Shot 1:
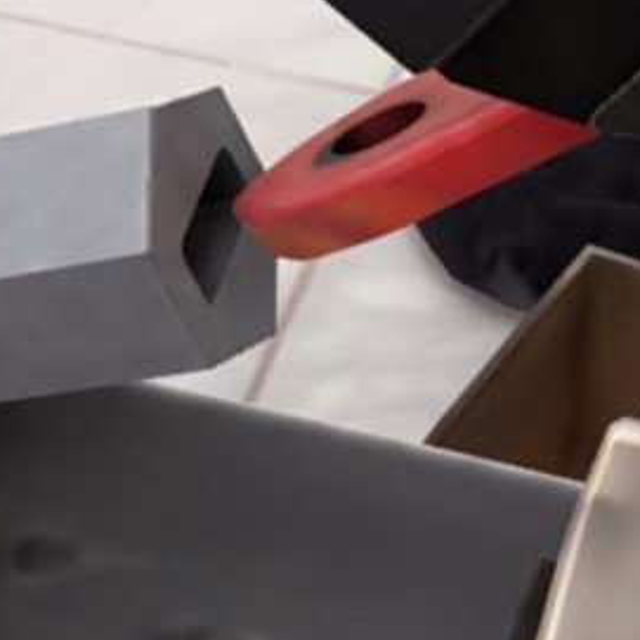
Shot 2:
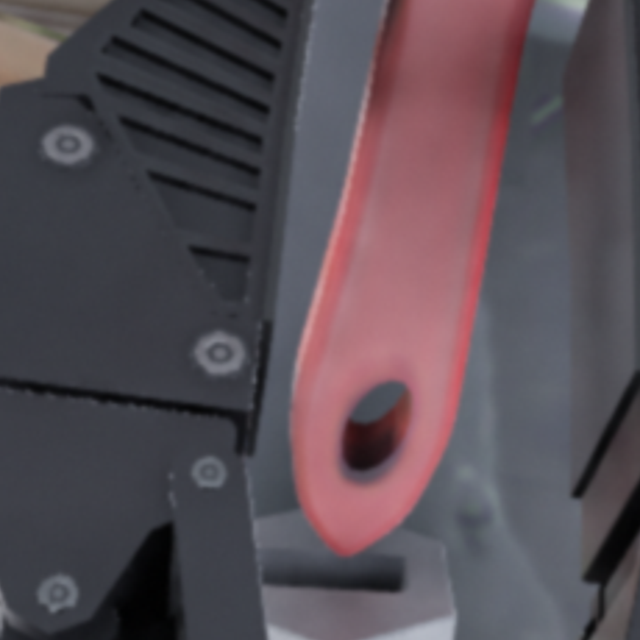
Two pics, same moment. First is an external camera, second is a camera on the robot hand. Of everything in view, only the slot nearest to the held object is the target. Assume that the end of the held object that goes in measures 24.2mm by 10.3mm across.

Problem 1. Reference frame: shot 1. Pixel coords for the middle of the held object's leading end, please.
(249, 225)
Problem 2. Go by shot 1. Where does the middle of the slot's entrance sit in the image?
(217, 222)
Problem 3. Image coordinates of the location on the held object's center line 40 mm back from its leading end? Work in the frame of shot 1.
(455, 128)
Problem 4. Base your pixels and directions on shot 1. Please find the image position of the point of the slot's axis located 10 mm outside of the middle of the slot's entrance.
(277, 212)
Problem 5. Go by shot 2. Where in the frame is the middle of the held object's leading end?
(343, 538)
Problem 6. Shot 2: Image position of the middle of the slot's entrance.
(330, 569)
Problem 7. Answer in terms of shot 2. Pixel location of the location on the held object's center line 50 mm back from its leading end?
(395, 298)
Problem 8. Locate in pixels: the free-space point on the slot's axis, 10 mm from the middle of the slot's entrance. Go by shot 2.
(335, 516)
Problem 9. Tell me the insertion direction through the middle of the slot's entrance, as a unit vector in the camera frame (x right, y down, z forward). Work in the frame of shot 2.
[-0.10, 0.91, 0.40]
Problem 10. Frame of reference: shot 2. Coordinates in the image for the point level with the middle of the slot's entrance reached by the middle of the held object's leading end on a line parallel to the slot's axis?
(340, 569)
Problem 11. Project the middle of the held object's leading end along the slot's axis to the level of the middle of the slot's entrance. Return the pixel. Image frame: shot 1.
(215, 231)
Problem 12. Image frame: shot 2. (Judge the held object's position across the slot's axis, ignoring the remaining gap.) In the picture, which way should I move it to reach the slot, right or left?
left
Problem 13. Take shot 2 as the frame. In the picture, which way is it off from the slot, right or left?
right
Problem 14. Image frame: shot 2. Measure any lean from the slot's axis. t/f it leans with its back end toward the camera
true
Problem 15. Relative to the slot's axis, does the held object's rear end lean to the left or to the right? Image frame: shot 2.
Right
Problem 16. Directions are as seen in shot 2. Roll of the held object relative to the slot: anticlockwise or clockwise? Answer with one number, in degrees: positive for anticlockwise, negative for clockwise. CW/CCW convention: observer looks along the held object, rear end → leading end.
-2
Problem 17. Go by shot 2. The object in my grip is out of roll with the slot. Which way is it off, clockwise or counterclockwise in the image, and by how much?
Clockwise, by 2°.
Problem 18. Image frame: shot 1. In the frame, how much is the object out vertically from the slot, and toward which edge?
1 mm, toward the bottom edge
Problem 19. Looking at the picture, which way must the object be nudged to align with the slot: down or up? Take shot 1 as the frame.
Up
